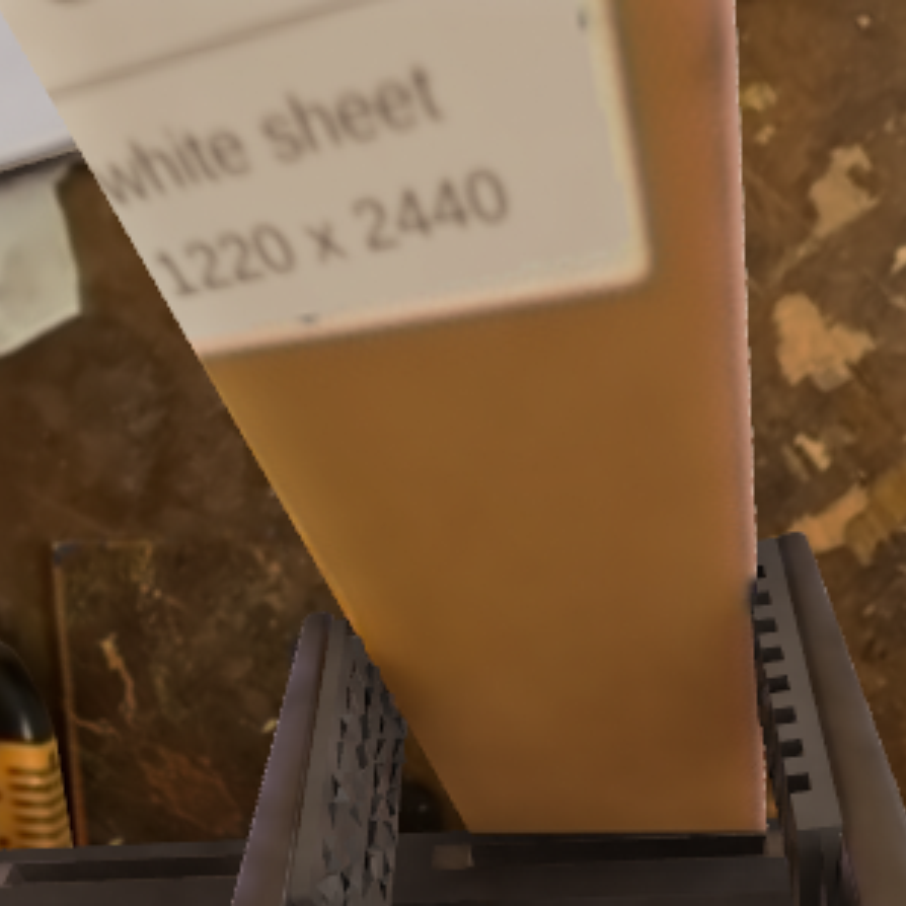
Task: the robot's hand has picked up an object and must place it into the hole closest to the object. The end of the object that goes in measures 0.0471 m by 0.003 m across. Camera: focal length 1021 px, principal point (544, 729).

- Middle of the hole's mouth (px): (616, 850)
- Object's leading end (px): (615, 826)
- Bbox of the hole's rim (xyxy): [467, 834, 769, 866]
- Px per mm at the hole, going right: 6.2
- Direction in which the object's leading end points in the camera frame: [0.20, 0.55, 0.81]
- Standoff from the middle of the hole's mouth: 6.0 mm
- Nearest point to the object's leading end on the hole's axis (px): (614, 825)
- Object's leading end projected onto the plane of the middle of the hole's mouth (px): (616, 850)
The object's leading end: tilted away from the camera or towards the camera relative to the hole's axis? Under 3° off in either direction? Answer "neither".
Away
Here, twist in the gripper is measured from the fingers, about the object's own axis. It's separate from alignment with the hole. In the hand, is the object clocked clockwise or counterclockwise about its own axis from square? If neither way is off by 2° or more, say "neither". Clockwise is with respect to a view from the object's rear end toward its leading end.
Clockwise
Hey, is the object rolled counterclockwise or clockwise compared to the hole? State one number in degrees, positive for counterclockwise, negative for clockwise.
-6.4
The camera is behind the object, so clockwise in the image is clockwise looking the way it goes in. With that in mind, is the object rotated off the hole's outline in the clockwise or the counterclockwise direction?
It's rotated off in the clockwise direction.
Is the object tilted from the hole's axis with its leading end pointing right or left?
Right
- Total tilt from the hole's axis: 14.4°
